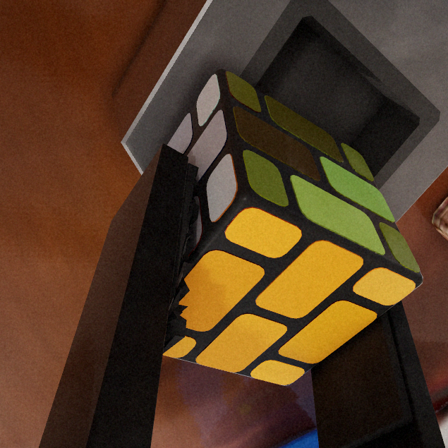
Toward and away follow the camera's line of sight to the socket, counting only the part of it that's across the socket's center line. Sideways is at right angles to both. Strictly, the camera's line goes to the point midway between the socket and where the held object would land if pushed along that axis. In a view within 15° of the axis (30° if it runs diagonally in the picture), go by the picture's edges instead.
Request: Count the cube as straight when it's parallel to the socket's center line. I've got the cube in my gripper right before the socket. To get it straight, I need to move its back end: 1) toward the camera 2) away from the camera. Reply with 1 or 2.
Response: 1
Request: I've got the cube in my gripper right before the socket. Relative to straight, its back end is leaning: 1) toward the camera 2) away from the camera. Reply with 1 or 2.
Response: 2
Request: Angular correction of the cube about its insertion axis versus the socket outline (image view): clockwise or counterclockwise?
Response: clockwise
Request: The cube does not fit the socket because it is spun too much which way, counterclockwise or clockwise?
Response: counterclockwise
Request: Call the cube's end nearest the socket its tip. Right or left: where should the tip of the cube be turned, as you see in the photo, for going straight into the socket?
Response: left
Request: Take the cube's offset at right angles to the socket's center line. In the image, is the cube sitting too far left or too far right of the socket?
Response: Left
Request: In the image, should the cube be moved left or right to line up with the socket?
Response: Right
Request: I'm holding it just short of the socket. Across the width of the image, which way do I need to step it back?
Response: To the right.
